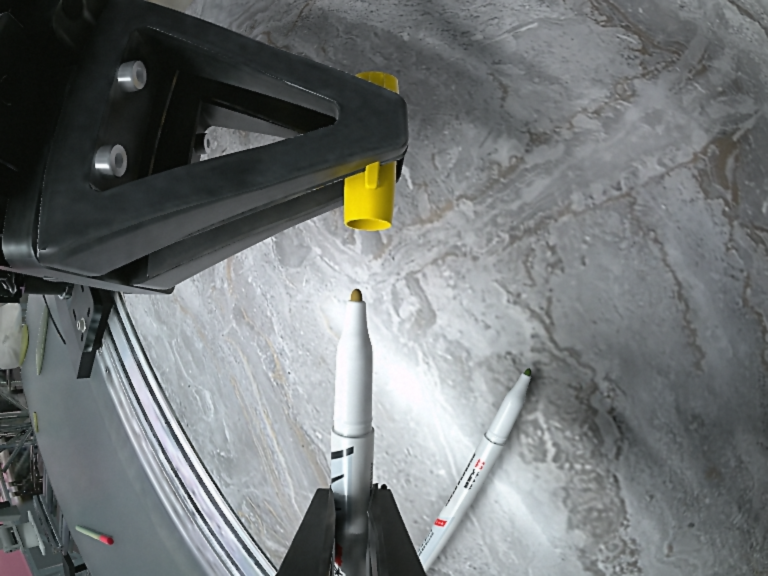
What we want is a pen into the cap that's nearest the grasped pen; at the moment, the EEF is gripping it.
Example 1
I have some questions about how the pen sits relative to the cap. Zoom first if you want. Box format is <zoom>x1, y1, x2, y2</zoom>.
<zoom>250, 160, 500, 410</zoom>
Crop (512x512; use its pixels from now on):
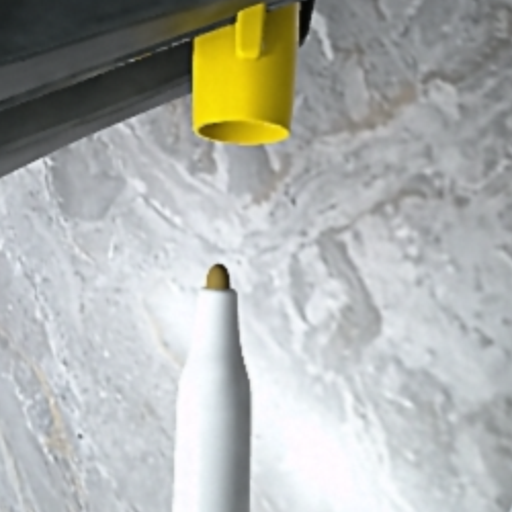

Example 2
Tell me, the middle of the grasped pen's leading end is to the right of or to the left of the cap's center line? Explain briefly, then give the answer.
Leading end at [218, 263], cap at [241, 133]
Gap along the axis ≈ 15.0 mm
Pushed straight in, it lands at [225, 124]
Its miss has a component of 17.2 px to the left
Scale that way ≈ 9.11 px/mm
Offset = 17.2 / 9.11 = 1.9 mm
So: Left

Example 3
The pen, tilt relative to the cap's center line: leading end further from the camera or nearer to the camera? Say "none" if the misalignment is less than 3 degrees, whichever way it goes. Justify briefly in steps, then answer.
If it were straight, the pen would be seen about 84° from end-on
It's seen about 94° from end-on
Its rear end leans 94 - 84 = 10° further from the camera, so its leading end points nearer to the camera
So: Nearer

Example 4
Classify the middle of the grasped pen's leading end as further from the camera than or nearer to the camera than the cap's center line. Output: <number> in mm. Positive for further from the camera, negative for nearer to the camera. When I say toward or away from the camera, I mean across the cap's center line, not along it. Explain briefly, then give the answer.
Leading end at [218, 263], cap at [241, 133]
Gap along the axis ≈ 15.0 mm
Pushed straight in, it lands at [225, 124]
Its miss has a component of 7.7 px nearer to the camera
Scale that way ≈ 2.36 px/mm
Offset = 7.7 / 2.36 = 3.3 mm
So: -3.3
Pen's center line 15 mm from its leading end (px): [214, 402]
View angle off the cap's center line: 75 degrees
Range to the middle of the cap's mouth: 9.1 cm
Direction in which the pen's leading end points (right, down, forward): [0.04, -1.00, -0.06]
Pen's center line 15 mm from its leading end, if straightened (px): [213, 406]
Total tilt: 9 degrees
